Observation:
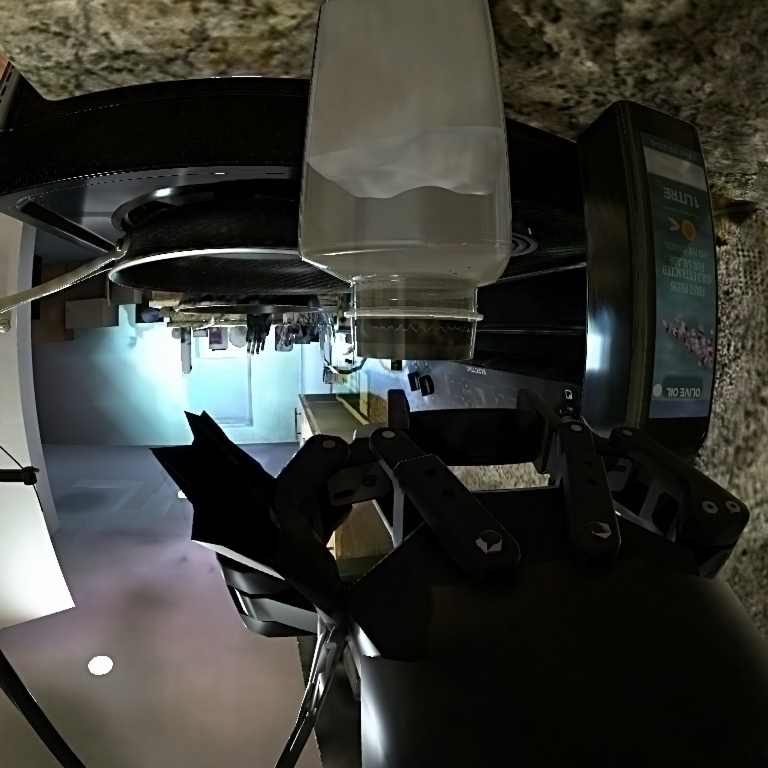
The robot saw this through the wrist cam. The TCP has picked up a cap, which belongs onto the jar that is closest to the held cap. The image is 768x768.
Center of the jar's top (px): [412, 356]
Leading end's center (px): [468, 413]
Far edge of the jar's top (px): [416, 352]
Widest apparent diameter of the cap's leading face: 135 px
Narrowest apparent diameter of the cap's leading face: 10 px
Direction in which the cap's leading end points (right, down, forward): [0.01, -0.99, 0.15]
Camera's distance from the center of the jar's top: 15.6 cm
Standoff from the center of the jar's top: 22.5 mm
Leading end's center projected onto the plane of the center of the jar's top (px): [471, 358]
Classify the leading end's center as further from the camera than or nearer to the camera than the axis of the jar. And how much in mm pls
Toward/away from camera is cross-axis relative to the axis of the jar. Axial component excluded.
Can't tell exactly from this view: somewhere between 15.0 mm nearer and 3.0 mm further. I'd look again from closer, or from another side.
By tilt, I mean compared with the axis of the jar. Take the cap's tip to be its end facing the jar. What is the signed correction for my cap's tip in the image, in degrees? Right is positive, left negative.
2.9°
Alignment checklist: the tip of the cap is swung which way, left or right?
left
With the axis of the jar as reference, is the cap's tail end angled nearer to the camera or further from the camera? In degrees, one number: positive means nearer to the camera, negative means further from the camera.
16.1
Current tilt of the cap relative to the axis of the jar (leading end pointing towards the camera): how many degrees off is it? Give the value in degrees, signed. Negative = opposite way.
-16.1
